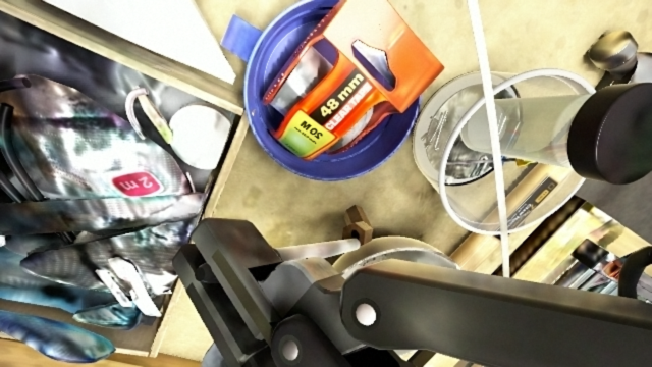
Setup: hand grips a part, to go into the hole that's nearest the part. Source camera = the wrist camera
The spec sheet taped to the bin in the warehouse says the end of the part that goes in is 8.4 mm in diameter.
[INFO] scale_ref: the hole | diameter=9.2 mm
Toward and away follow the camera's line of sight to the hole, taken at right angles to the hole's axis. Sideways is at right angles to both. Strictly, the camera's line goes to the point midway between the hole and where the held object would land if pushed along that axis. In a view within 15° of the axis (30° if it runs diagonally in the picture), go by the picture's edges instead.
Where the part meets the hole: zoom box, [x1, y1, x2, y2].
[300, 200, 410, 310]
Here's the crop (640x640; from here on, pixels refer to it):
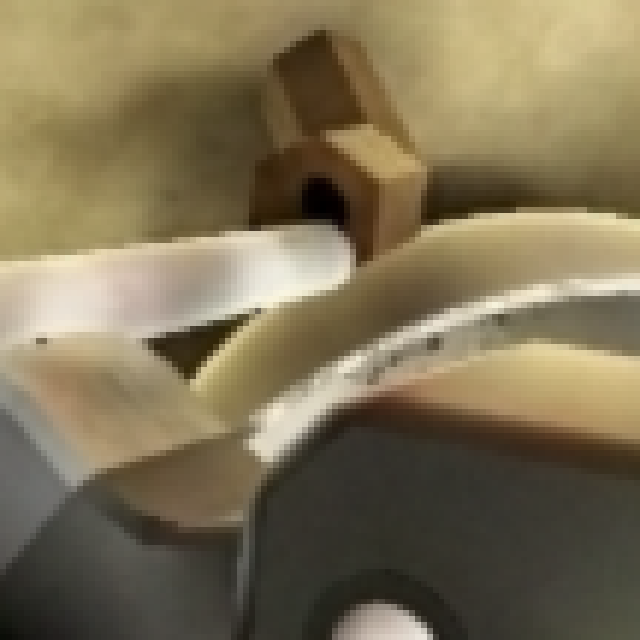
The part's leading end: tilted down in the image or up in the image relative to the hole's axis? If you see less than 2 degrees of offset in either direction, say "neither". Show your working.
Leading end at (321, 256)
50 mm back along its center line: (178, 285)
If it were straight, that would be at (184, 317)
The difference has a component of 32.6 px up in the image
At about 10.41 px/mm, that's 32.6 / 10.41 = 3.1 mm
Its rear end leans asin(3.1 / 50) = 4° that way, so its leading end points down in the image
Answer: down
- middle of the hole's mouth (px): (312, 210)
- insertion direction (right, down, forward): [0.37, 0.08, 0.93]
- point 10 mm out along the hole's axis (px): (289, 218)
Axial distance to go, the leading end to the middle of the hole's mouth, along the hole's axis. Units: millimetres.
Unclear at this size: probably 0 to 6 mm. A closer look would help.
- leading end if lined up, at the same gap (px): (310, 211)
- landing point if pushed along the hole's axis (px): (323, 255)
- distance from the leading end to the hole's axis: 5.8 mm
